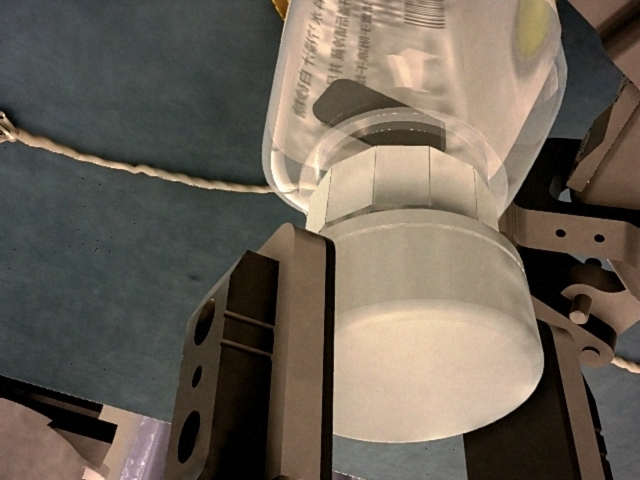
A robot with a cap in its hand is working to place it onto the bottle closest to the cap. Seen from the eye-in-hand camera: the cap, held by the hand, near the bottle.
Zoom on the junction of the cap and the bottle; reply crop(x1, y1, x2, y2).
crop(200, 130, 550, 480)
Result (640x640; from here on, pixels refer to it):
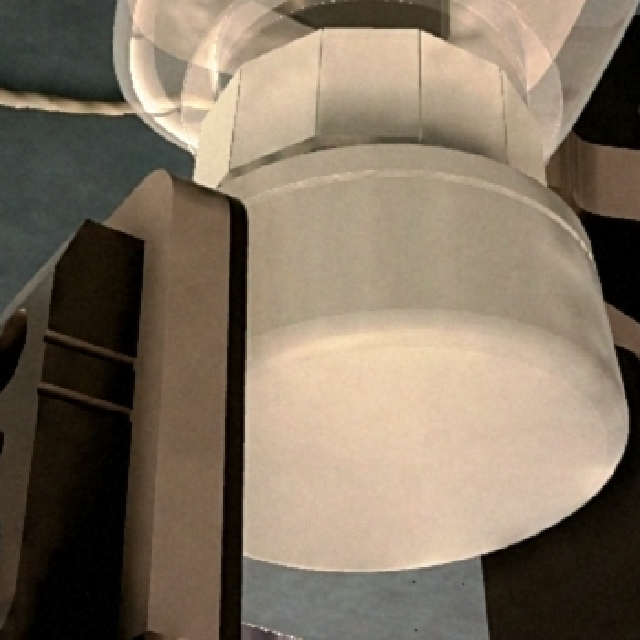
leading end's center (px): (364, 293)
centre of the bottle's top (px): (365, 264)
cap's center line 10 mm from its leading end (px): (375, 387)
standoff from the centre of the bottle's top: 6.3 mm
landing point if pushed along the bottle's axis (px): (366, 242)
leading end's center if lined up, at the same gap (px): (364, 316)
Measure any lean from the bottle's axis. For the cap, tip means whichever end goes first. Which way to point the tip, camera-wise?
Away from the camera.
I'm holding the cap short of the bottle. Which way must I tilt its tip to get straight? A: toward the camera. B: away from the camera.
B
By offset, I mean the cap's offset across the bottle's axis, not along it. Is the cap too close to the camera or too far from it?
Too close
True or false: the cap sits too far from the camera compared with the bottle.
False
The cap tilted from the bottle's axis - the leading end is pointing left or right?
left
